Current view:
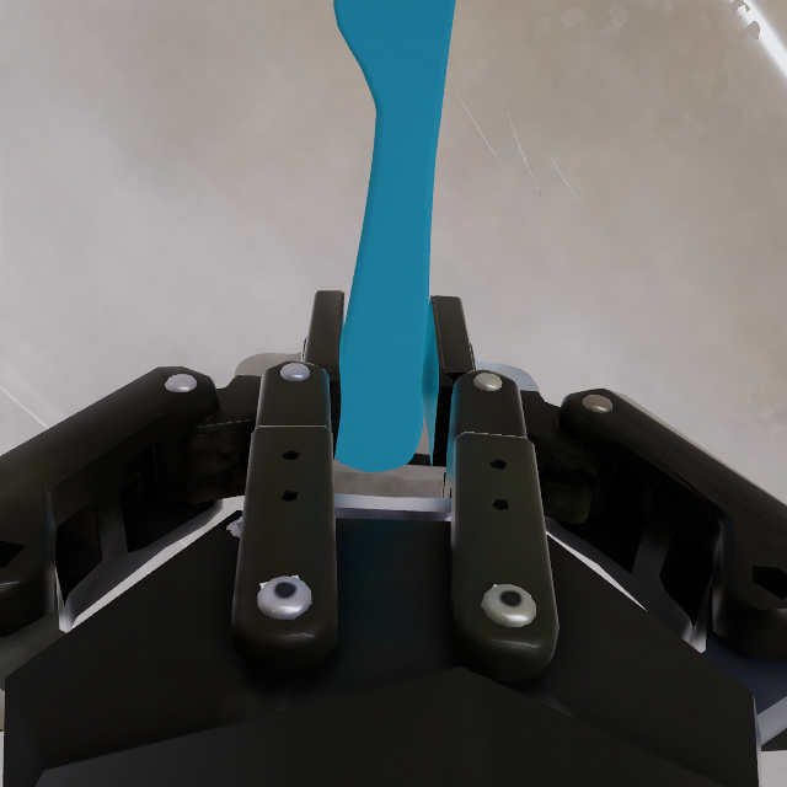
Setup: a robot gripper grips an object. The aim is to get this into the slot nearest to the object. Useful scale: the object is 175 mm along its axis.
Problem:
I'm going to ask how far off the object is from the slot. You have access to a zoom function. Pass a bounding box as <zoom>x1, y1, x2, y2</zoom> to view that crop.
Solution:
<zoom>110, 150, 550, 590</zoom>
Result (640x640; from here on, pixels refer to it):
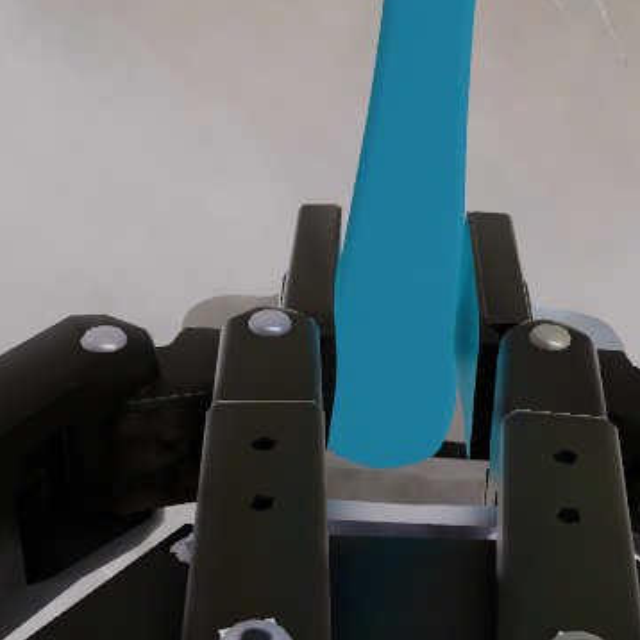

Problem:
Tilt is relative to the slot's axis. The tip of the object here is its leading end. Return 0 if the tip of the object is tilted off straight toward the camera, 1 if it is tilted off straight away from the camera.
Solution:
1

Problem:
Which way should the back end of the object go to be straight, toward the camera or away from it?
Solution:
Away from the camera, by 14°.

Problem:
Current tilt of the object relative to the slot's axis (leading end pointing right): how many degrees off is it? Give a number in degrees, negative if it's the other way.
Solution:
-1

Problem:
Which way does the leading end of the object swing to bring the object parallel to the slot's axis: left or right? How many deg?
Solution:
right, 1°

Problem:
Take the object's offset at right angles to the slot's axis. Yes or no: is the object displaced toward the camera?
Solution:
Yes

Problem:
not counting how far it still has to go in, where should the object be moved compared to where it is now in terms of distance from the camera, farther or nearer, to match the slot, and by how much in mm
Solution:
farther, 11.8 mm
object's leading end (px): [378, 461]
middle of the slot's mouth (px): [412, 446]
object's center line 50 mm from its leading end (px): [405, 208]
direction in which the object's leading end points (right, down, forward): [-0.10, 0.83, 0.55]
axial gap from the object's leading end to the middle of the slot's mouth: 1.6 mm
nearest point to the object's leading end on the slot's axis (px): [413, 438]
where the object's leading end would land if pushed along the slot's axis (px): [377, 469]
